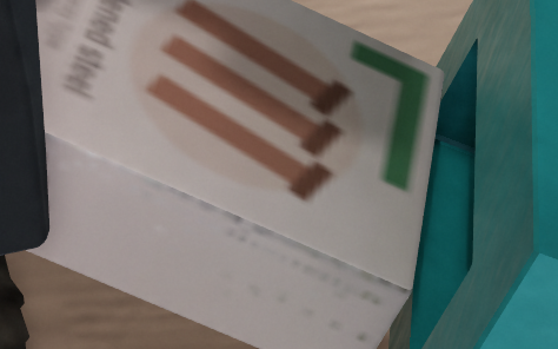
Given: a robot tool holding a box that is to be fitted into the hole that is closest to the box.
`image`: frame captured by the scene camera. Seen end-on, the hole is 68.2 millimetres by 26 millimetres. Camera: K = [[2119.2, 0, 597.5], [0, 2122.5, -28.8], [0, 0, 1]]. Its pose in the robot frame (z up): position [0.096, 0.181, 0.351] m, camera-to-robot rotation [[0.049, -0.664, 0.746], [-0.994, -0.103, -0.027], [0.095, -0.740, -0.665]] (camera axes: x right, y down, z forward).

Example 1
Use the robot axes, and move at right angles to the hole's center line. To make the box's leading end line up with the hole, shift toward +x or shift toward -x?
+x

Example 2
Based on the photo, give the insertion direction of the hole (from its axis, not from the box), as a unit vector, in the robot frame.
[0.00, -0.93, -0.36]

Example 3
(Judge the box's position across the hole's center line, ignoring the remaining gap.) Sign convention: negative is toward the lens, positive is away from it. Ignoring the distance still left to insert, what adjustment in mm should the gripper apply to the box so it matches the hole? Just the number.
-5.3

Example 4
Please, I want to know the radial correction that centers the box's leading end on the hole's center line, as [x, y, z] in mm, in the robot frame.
[1.7, -3.2, 8.2]

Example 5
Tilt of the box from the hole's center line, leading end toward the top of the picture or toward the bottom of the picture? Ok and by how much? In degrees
3 deg down

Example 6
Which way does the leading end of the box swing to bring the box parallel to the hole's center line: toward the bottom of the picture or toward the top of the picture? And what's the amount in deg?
3 deg up

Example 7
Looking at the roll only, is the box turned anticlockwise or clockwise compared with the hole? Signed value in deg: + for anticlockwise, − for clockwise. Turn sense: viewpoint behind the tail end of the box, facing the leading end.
0

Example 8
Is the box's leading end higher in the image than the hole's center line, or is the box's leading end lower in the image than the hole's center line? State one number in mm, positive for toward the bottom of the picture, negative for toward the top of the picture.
7.2

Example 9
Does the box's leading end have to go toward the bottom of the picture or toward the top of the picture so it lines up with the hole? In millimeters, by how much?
7.2 mm up

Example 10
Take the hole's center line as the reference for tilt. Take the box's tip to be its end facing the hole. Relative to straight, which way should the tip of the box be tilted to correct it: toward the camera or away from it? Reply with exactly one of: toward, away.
away
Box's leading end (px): (402, 220)
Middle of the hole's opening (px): (445, 193)
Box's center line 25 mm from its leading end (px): (277, 167)
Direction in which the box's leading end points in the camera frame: [0.88, 0.41, 0.22]
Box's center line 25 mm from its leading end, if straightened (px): (275, 174)
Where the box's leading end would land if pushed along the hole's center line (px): (424, 228)
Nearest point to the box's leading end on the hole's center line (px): (422, 185)
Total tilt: 4 deg
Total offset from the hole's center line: 8.9 mm
